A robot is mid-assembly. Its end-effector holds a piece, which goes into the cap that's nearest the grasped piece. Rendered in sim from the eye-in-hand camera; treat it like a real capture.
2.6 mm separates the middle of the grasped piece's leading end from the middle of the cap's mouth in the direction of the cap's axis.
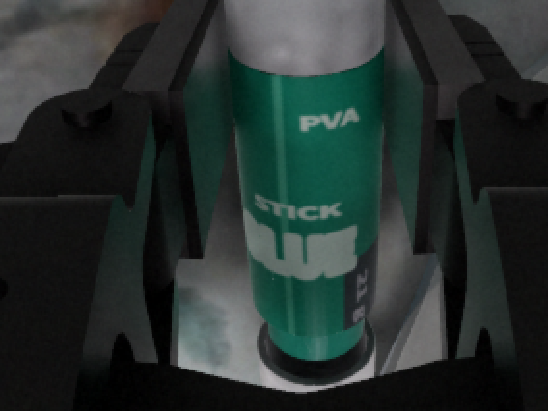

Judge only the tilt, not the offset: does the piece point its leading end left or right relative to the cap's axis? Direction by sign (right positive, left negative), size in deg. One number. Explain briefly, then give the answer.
Leading end at (315, 324)
50 mm back along its center line: (309, 121)
If it were straight, that would be at (306, 118)
The difference has a component of 2.3 px right
At about 6.19 px/mm, that's 2.3 / 6.19 = 0.4 mm
Its rear end leans asin(0.4 / 50) = 0° that way
=> 0

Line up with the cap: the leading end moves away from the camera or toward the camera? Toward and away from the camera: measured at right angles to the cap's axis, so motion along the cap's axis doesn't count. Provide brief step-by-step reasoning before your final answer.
Leading end at (315, 324), cap at (316, 339)
Gap along the axis ≈ 2.6 mm
Pushed straight in, it lands at (316, 333)
Its miss has a component of 6.7 px away from the camera
Scale that way ≈ 3.59 px/mm
Offset = 6.7 / 3.59 = 1.9 mm
=> toward

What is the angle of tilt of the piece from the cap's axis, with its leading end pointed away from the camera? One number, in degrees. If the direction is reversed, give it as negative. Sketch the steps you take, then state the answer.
If it were straight, the piece would be seen about 41° from end-on
It's seen about 41° from end-on
Its rear end leans 41 - 41 = 0°
=> 0
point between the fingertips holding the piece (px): (306, 66)
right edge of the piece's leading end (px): (363, 322)
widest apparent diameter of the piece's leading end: 95 px
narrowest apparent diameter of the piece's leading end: 70 px
